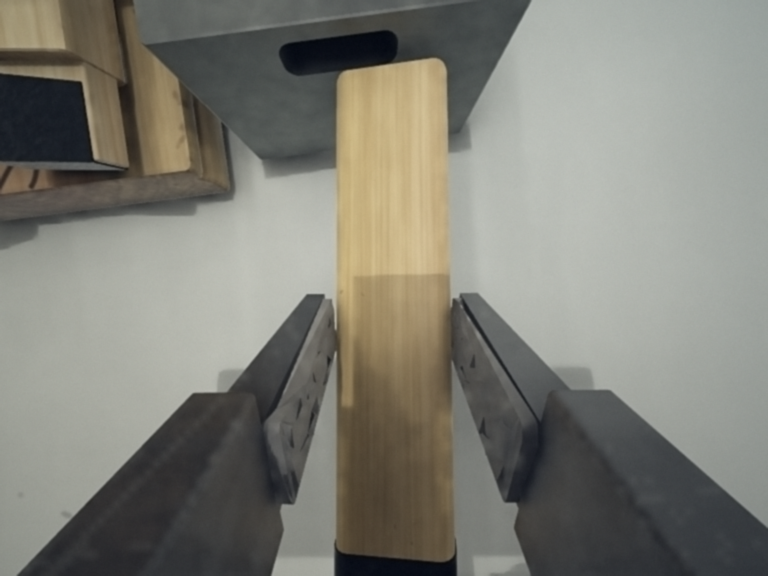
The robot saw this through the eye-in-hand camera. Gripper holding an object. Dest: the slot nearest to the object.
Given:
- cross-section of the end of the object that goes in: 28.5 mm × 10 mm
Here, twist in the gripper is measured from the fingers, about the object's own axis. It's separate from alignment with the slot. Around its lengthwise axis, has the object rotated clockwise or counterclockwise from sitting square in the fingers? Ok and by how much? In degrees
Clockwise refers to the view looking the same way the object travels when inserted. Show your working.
Across its leading end, its midline runs from [339, 83] to [445, 68]
Square in the fingers, that would run from [337, 76] to [444, 75]
So it's rolled about 10° counterclockwise
=> Counterclockwise, 10°
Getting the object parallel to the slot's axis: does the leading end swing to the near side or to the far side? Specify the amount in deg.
Near side, 5°
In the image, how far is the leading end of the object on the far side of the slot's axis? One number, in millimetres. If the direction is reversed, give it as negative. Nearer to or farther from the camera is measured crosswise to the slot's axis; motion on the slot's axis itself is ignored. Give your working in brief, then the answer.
Leading end at [391, 76], slot at [339, 54]
Gap along the axis ≈ 5.4 mm
Pushed straight in, it lands at [388, 55]
Its miss has a component of 9.0 px to the far side
Scale that way ≈ 2.97 px/mm
Offset = 9.0 / 2.97 = 3.0 mm
=> 3.0
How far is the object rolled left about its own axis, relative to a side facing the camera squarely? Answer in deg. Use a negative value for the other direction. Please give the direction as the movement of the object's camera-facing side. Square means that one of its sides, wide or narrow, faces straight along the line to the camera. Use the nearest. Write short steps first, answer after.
Across its leading end, its midline runs from [339, 83] to [445, 68]
Square to the camera, that would run from [337, 77] to [444, 74]
So it's rolled about 8° left
=> 8
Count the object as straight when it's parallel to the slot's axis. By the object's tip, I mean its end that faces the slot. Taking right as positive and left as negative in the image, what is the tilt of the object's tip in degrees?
7°
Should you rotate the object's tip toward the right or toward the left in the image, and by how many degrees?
Toward the left, 7°
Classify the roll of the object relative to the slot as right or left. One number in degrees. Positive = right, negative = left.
-10
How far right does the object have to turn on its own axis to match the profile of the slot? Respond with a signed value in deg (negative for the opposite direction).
10
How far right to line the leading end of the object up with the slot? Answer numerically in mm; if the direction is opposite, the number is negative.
-12.4
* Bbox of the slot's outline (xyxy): [279, 30, 398, 75]
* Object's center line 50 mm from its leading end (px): [392, 265]
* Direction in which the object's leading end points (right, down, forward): [-0.01, -1.00, 0.05]
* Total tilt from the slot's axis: 9°
